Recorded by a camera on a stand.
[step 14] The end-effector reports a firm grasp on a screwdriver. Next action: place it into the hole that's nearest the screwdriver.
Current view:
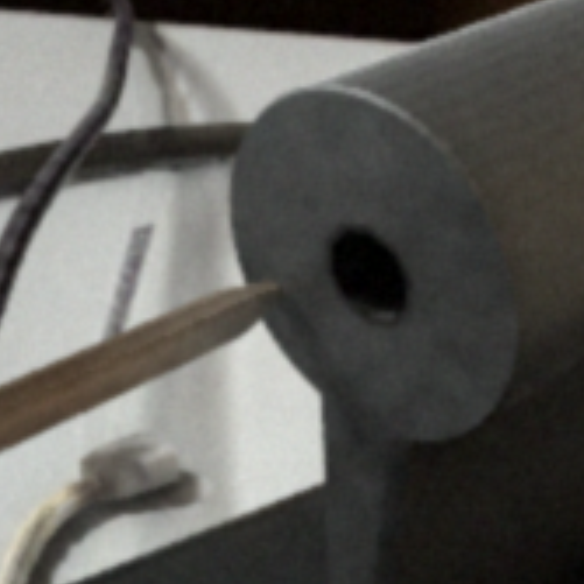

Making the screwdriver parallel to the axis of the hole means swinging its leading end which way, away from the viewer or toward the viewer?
toward

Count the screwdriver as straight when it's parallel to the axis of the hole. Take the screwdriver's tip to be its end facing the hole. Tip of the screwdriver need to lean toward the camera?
Yes

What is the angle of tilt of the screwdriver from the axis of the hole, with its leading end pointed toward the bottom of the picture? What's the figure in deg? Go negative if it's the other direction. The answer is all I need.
1

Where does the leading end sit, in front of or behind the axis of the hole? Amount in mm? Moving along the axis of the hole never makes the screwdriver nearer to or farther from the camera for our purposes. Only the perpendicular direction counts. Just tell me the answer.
10.7 mm behind

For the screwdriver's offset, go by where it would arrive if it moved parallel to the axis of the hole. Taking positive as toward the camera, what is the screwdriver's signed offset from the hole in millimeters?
-10.7 mm

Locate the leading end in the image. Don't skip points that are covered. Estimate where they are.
x=277, y=291

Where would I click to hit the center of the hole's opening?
x=368, y=276

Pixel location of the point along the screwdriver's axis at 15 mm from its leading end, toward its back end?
x=149, y=351

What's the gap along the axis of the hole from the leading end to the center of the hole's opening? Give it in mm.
0.1 mm

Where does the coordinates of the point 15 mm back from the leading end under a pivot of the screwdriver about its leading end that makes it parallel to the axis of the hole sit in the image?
x=142, y=357

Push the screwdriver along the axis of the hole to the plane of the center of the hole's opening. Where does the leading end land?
x=278, y=290
